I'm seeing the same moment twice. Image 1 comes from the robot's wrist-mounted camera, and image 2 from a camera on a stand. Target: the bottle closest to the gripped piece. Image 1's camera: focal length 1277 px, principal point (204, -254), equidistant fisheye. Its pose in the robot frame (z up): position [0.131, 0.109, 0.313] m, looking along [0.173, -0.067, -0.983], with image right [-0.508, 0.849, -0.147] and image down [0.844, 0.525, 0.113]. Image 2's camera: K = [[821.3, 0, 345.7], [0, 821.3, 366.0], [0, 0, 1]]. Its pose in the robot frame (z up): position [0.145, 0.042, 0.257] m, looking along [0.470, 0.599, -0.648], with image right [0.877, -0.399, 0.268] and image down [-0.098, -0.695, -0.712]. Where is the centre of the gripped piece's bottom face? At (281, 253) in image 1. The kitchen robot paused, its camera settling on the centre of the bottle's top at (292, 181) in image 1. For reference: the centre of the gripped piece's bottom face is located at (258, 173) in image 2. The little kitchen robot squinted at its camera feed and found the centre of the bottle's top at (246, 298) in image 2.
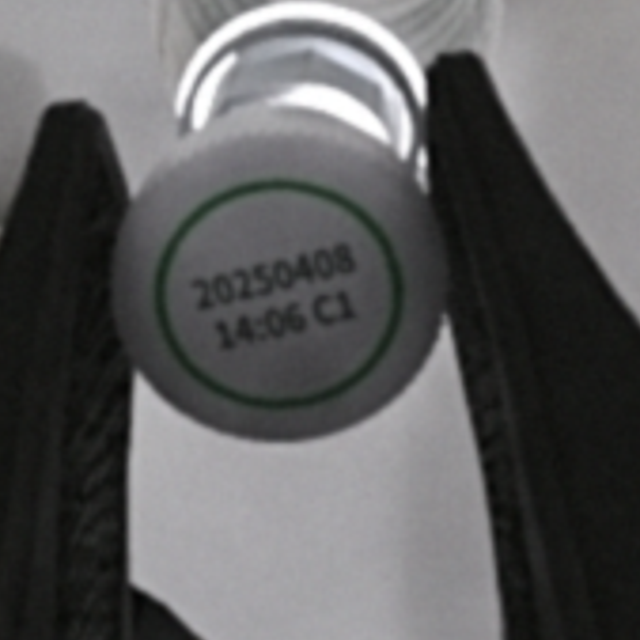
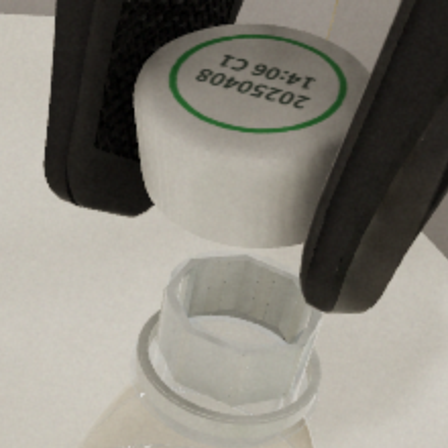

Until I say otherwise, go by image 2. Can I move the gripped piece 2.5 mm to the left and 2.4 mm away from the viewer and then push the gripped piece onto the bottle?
Not yet. That move goes the wrong way. Tilt the gripped piece's rear end 10 degrees to the right and 9 degrees away from the viewer, pivoting on its leading end. Move the gripped piece 2.5 mm to the right and 2.4 mm away from the viewer. Then push it straight on.
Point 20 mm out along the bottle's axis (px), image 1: (275, 263)
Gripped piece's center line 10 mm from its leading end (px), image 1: (279, 283)
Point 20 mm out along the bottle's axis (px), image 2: (272, 191)
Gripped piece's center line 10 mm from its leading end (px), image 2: (258, 110)
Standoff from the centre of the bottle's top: 23.6 mm
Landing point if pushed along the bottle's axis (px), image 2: (228, 303)
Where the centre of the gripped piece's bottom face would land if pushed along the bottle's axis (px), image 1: (300, 156)
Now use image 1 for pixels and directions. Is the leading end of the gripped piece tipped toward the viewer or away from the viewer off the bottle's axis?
Away
